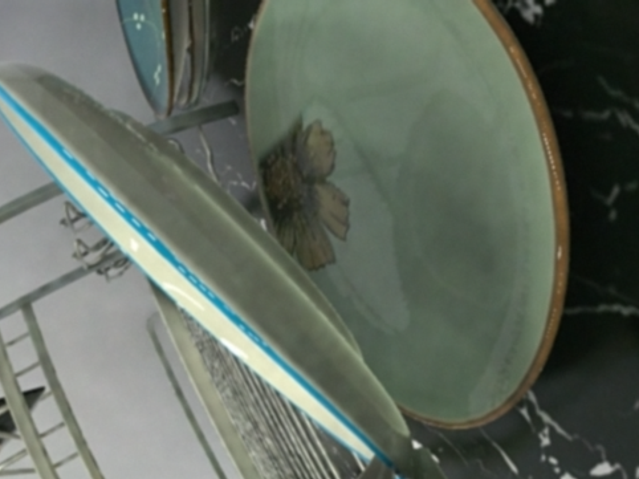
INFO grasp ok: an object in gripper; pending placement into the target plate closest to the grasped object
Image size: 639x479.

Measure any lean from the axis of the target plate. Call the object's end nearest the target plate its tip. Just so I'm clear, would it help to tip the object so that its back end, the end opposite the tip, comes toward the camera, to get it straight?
Yes

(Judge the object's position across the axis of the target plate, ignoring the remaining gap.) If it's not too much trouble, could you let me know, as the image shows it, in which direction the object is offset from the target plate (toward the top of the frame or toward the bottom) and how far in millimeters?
Toward the bottom of the frame, 3.2 mm

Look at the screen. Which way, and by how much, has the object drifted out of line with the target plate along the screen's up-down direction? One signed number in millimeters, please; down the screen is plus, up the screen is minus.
+3.2 mm

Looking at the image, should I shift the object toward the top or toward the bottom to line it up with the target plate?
Shift it toward the top of the image.

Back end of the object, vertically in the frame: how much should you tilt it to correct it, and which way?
25.2°, up

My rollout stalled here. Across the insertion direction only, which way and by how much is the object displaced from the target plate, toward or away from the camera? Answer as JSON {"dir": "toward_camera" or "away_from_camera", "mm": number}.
{"dir": "away_from_camera", "mm": 8.0}
